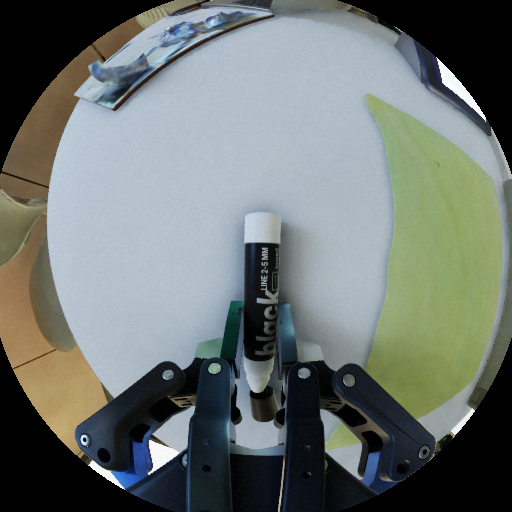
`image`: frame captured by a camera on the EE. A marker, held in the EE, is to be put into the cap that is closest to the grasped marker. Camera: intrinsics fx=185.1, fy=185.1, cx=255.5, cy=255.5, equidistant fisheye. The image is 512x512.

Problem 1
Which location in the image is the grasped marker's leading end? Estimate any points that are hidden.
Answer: (257, 388)
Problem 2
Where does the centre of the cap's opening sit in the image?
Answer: (261, 392)
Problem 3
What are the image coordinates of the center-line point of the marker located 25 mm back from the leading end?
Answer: (258, 358)
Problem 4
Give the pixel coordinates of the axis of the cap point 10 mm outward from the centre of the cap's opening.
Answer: (259, 381)
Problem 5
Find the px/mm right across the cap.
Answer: 1.5
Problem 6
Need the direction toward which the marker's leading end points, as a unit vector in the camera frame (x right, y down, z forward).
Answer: [-0.02, 1.00, -0.01]
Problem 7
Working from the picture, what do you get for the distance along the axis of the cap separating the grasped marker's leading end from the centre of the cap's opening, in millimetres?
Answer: 3.6
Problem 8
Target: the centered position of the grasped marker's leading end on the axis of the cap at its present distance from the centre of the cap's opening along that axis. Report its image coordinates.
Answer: (260, 388)
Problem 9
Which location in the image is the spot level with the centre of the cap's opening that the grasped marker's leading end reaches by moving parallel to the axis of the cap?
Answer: (258, 392)
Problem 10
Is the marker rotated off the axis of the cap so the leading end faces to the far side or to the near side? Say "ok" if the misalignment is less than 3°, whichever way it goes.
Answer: ok
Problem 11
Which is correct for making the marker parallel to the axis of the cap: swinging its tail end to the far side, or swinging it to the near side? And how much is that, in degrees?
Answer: 1° to the far side
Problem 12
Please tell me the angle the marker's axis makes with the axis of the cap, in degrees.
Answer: 10
